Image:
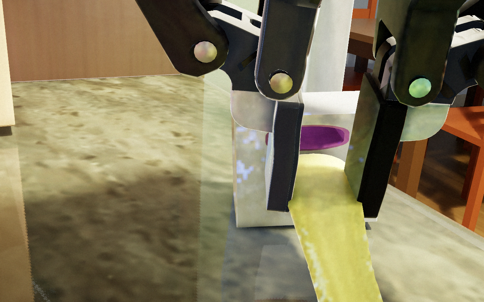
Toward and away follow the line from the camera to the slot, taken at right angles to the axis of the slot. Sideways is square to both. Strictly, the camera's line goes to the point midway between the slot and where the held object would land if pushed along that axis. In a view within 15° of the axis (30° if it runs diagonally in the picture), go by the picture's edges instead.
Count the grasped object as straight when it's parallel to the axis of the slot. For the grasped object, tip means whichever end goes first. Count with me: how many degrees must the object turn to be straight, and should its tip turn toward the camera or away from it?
3 degrees, toward the camera.
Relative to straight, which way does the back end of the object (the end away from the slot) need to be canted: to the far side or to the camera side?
Far side
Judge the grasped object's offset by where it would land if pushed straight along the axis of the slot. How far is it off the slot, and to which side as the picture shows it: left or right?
2.1 mm to the left
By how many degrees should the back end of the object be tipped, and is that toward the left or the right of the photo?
2°, toward the right.
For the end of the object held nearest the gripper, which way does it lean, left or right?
left
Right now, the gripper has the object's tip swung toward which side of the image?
Right
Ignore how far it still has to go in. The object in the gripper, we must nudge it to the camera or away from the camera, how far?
To the camera, 2.6 mm.
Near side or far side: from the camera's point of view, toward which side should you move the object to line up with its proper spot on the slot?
Near side
